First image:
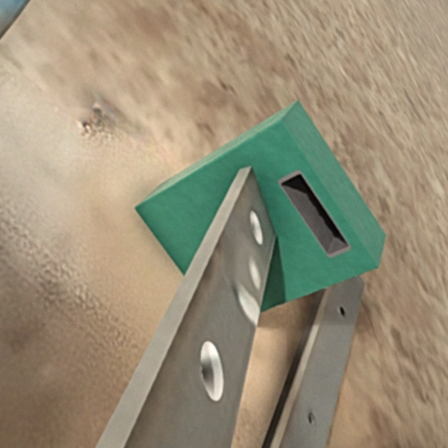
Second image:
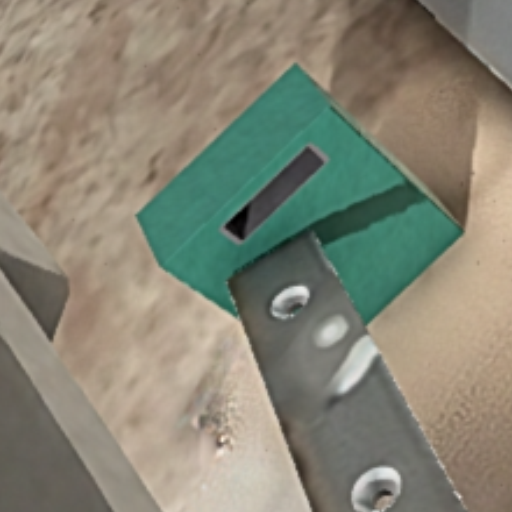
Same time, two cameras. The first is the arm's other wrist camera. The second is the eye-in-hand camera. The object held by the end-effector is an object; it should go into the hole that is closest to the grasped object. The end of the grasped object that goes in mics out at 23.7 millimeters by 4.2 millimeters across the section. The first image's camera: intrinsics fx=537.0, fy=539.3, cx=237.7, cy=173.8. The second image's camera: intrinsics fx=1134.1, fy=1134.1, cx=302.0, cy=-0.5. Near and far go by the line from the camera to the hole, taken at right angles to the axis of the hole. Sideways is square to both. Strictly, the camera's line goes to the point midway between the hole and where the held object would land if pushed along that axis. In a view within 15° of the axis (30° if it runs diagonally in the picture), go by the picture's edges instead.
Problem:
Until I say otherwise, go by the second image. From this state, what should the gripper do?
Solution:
Swing the object's back end 3° right and 13° away from the camera, pivoting on its leading end. Roll it 15° counterclockwise, as seen from its back end. Shift the object 8.7 mm right and 15.0 mm towards the camera. Then guide it straight in.
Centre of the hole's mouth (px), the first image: (314, 214)
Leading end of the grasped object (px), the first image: (258, 202)
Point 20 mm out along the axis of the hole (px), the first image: (298, 249)
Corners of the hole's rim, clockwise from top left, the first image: (279, 183), (300, 172), (349, 246), (328, 254)
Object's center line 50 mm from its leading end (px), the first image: (231, 281)
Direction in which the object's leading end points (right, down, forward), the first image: [0.15, -0.29, 0.94]
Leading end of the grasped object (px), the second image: (272, 260)
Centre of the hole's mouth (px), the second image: (274, 194)
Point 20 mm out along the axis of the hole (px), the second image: (309, 247)
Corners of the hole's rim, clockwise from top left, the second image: (222, 226), (307, 146), (326, 162), (242, 241)
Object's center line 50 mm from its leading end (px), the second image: (330, 388)
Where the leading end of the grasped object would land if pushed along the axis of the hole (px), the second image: (267, 253)
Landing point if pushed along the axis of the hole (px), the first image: (260, 198)
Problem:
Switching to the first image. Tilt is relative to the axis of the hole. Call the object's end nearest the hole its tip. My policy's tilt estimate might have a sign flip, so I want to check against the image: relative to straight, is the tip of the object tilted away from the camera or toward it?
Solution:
The tip is tilted away from the camera.
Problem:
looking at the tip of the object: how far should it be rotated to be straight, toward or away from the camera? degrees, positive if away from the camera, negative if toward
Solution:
-12°
